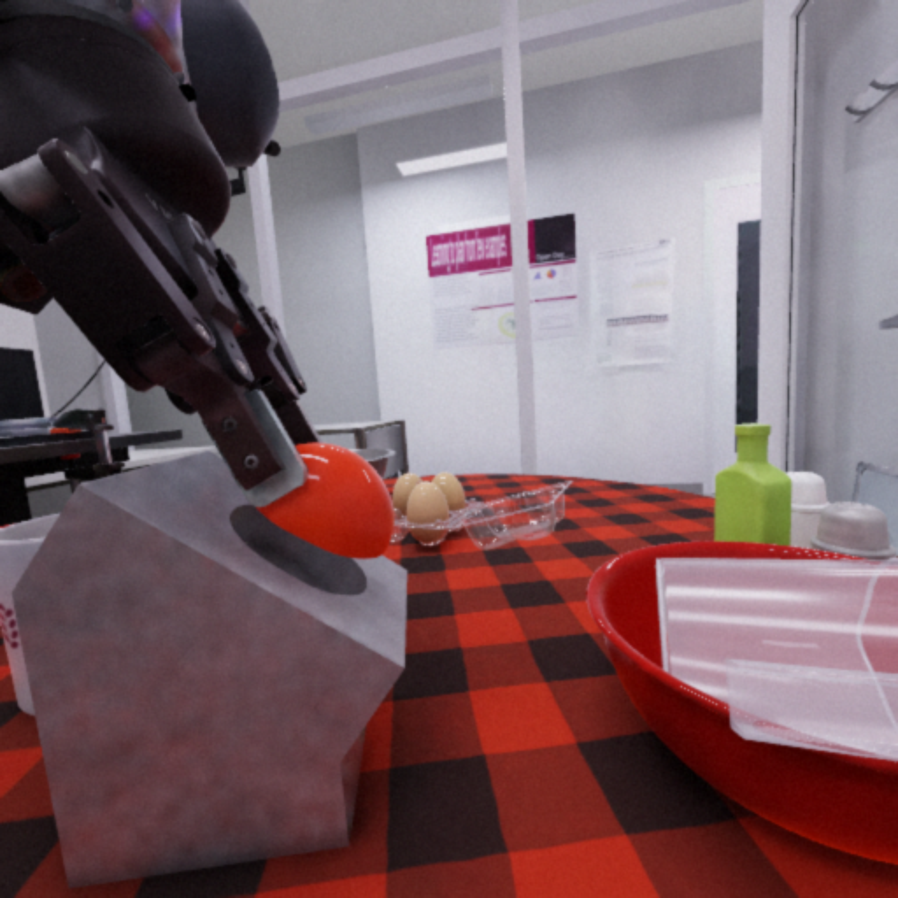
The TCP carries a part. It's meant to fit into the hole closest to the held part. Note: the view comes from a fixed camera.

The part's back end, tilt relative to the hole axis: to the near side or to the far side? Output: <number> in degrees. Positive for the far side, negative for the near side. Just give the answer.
-7

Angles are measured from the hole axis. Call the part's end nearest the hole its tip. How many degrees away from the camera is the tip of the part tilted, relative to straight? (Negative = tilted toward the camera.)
7°

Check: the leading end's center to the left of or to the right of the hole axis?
Left

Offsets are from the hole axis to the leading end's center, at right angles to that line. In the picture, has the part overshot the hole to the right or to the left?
It has overshot to the left.

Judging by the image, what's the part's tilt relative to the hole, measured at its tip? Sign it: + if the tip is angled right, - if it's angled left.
4°

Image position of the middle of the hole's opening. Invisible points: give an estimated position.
[301, 549]

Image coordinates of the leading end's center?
[318, 517]

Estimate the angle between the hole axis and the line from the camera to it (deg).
66

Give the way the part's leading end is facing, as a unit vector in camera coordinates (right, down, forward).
[-0.50, 0.85, 0.18]

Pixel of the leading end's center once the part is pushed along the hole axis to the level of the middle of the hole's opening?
[297, 548]

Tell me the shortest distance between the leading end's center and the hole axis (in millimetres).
2.3
